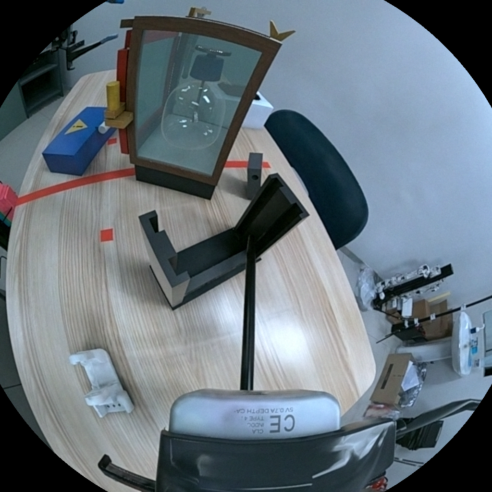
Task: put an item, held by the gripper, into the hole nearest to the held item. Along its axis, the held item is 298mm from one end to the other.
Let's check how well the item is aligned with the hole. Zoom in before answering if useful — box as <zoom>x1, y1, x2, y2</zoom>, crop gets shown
<zoom>200, 140, 320, 260</zoom>
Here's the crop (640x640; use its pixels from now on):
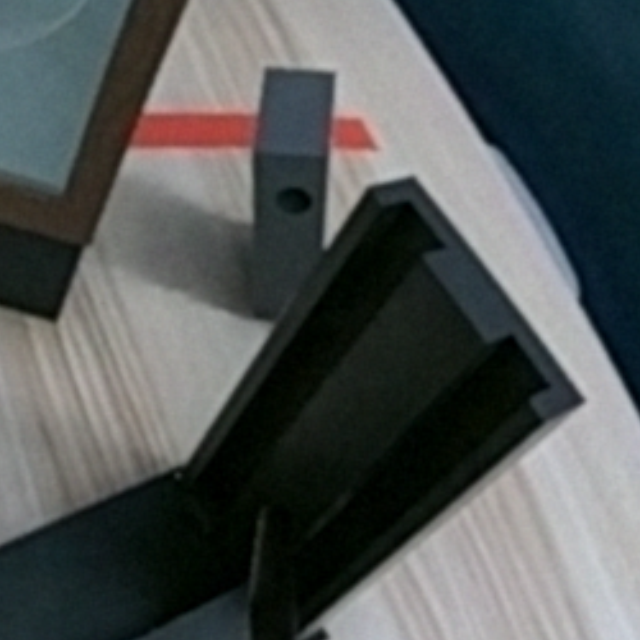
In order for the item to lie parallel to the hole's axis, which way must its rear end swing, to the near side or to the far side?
far side
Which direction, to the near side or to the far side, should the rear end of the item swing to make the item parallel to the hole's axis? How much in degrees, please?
far side, 14 deg
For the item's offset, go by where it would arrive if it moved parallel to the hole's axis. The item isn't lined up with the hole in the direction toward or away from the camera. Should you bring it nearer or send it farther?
Nearer
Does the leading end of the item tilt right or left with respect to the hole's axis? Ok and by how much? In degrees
left, 3 deg
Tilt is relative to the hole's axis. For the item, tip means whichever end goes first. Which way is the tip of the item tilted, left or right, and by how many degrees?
Left, 3 degrees
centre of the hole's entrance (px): [293, 201]
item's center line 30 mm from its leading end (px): [273, 607]
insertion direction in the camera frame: [0.10, -0.88, 0.45]
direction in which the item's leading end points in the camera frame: [0.04, -0.76, 0.65]
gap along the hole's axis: 102 mm
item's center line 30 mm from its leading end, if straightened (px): [263, 623]
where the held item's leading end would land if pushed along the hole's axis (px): [305, 216]
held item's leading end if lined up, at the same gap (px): [260, 495]
